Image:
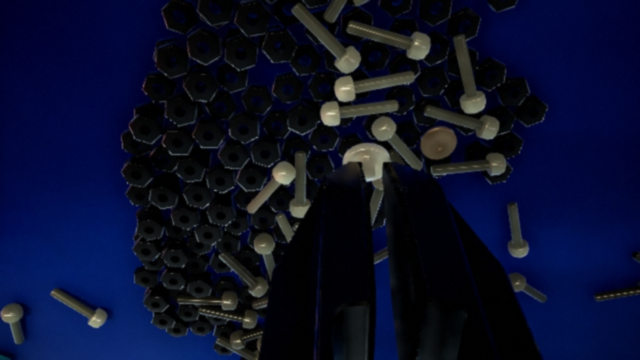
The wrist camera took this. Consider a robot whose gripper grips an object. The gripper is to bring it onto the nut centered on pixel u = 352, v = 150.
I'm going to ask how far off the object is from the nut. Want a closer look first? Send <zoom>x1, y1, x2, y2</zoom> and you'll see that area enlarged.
<zoom>270, 80, 420, 230</zoom>
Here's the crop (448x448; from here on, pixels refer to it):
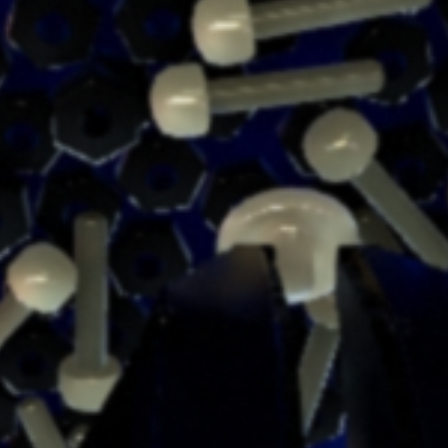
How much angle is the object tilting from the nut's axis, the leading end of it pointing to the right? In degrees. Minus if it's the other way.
6
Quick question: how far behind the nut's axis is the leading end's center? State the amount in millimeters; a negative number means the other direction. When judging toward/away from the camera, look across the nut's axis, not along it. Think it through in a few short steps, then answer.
Leading end at (287, 240), nut at (246, 209)
Gap along the axis ≈ 15.1 mm
Pushed straight on, it lands at (266, 160)
Its miss has a component of 43.1 px toward the viewer
Scale that way ≈ 9.51 px/mm
Offset = 43.1 / 9.51 = 4.5 mm
Answer: -4.5
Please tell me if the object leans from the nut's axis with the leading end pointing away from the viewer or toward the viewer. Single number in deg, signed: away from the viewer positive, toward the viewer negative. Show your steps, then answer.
If it were straight, the object would be seen about 30° from end-on
It's seen about 43° from end-on
Its back end leans 43 - 30 = 13° away from the viewer, so its leading end points toward the viewer
Answer: -13
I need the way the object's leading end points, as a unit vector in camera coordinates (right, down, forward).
[0.01, -0.71, 0.70]
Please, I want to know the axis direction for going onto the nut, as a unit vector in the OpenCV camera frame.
[-0.04, -0.53, 0.85]
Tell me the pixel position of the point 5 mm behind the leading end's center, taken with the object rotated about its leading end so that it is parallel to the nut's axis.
(295, 271)
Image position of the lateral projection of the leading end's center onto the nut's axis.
(264, 293)
